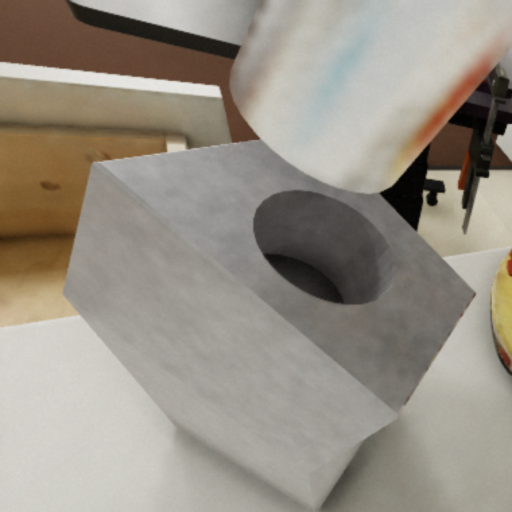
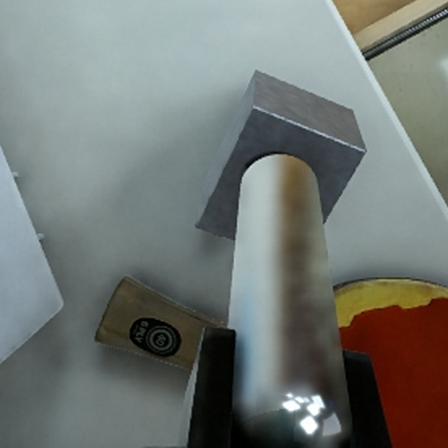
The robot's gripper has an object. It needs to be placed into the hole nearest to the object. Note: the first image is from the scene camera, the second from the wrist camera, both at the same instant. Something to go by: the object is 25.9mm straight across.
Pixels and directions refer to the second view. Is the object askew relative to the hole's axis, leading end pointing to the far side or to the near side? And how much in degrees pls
near side, 1°
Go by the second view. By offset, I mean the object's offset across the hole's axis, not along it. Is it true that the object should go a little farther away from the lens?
Yes
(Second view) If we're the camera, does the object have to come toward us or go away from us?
away from us
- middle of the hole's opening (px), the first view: (334, 245)
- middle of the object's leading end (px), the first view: (322, 134)
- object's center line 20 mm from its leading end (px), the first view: (389, 32)
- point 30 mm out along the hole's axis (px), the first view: (419, 142)
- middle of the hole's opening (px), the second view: (274, 183)
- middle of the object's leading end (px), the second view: (279, 185)
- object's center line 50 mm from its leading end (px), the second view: (282, 296)
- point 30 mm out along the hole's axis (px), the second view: (275, 233)
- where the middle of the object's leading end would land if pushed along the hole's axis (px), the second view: (278, 156)
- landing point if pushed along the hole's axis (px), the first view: (275, 208)
